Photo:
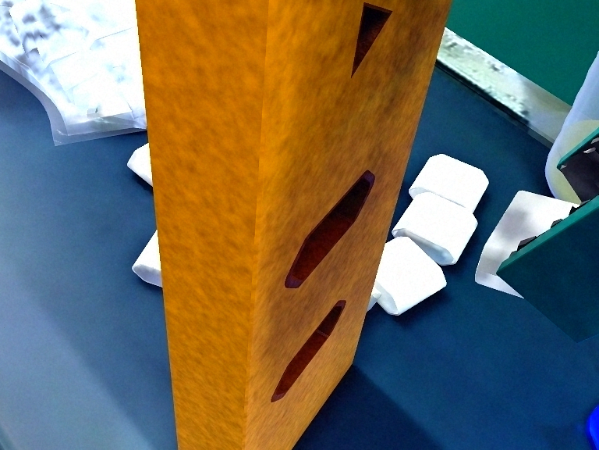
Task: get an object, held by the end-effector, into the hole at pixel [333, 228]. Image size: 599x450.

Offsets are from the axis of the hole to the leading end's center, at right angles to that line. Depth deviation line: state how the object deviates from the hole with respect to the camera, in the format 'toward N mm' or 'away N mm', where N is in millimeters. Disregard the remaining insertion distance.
away 14.8 mm
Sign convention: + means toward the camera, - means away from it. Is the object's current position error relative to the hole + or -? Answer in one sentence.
The error is -.
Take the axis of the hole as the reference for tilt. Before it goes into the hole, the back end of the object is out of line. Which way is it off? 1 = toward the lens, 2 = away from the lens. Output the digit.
1
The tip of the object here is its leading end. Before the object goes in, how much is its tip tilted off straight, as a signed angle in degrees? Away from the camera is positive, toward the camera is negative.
+10°
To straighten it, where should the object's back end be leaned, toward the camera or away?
It should be leaned away from the camera.
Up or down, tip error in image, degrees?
Down 10°
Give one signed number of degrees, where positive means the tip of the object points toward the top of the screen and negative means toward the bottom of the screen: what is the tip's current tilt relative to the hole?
-10
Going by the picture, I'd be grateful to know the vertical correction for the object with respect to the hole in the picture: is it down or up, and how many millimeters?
Down, 18.3 mm
